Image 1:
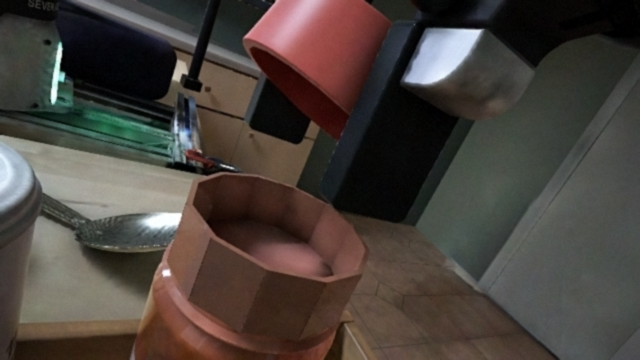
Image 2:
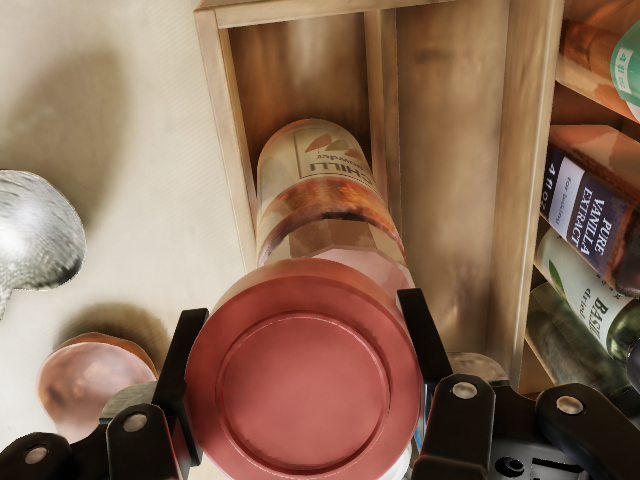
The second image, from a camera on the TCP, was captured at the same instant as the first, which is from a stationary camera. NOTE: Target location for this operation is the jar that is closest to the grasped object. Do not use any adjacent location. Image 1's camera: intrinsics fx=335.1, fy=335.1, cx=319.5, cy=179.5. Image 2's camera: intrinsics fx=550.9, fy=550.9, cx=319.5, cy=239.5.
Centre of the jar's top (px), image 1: [284, 216]
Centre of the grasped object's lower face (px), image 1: [322, 115]
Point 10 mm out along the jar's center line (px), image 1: [298, 183]
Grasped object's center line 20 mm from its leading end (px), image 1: [368, 60]
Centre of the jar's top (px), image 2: [341, 313]
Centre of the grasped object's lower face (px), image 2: [306, 363]
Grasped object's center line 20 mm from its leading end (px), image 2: [302, 395]
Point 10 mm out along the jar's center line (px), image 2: [345, 334]
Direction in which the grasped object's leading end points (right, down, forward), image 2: [0.01, -0.14, 0.99]
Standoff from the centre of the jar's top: 27 mm
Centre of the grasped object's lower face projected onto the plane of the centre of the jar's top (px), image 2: [299, 303]
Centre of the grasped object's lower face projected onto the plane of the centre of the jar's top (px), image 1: [287, 197]
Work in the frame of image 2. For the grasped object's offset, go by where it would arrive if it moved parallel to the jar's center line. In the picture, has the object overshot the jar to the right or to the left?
It has overshot to the left.
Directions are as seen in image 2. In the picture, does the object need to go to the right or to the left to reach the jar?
It needs to go to the right.
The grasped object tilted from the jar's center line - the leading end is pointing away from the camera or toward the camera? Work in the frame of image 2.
Away
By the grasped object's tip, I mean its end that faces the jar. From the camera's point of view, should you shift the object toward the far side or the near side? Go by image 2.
The far side
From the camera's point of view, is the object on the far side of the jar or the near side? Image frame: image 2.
The near side
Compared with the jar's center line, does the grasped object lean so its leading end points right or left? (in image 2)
Right
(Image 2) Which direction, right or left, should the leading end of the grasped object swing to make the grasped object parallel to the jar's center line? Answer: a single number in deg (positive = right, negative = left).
-3.0
